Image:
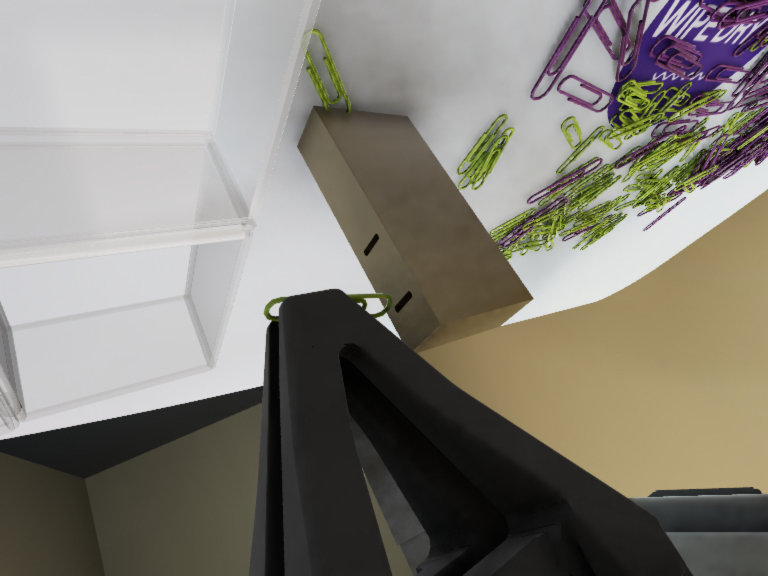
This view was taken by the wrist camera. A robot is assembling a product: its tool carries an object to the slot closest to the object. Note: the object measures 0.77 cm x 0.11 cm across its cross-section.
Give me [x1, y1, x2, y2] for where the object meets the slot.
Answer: [350, 250, 450, 350]
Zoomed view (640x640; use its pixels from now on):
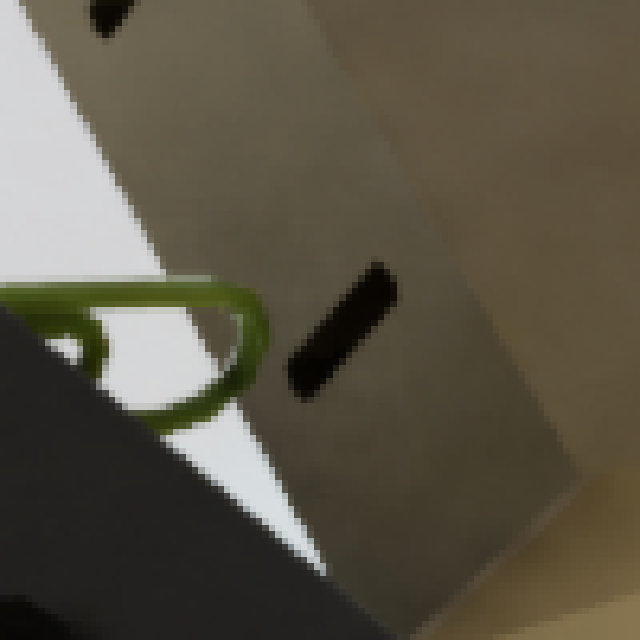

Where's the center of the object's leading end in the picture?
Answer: (261, 353)

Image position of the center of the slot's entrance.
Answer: (340, 332)

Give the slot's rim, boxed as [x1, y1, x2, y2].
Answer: [285, 262, 398, 400]

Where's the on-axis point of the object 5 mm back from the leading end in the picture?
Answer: (154, 359)

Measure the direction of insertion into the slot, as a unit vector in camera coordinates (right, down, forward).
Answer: [0.78, -0.15, 0.61]

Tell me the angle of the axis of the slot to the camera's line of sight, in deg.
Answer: 50°

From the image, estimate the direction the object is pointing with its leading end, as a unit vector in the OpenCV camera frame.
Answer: [0.82, -0.02, 0.57]

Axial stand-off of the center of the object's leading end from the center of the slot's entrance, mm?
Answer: 4.4 mm

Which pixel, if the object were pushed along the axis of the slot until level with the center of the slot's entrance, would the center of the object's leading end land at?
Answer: (344, 334)

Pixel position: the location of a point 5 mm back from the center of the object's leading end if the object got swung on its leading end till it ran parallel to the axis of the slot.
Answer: (160, 375)

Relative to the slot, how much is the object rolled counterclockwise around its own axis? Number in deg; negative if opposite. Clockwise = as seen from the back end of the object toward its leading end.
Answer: 20

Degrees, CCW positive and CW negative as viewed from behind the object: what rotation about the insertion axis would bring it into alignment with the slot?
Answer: -20°

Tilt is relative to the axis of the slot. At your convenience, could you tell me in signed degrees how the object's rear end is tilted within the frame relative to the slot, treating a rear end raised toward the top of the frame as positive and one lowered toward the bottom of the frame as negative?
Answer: +8°

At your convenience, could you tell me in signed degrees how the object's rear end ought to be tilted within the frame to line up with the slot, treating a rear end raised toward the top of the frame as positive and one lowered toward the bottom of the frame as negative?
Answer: -8°
